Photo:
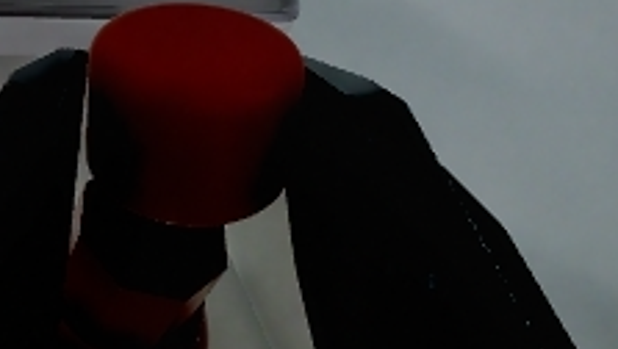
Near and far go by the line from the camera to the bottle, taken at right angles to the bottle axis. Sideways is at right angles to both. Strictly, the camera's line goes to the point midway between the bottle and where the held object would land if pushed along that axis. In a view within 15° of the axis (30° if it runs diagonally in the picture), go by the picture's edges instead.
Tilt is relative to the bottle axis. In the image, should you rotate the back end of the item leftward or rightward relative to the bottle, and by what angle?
Rightward, 19°
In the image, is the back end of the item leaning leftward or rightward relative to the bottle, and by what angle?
Leftward, 19°
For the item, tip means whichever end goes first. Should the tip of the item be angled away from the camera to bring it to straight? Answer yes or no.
yes
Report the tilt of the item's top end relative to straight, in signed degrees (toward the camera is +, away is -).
-7°
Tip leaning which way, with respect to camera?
Toward the camera.
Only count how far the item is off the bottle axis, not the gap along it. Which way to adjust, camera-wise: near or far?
Near.
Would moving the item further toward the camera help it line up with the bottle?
Yes
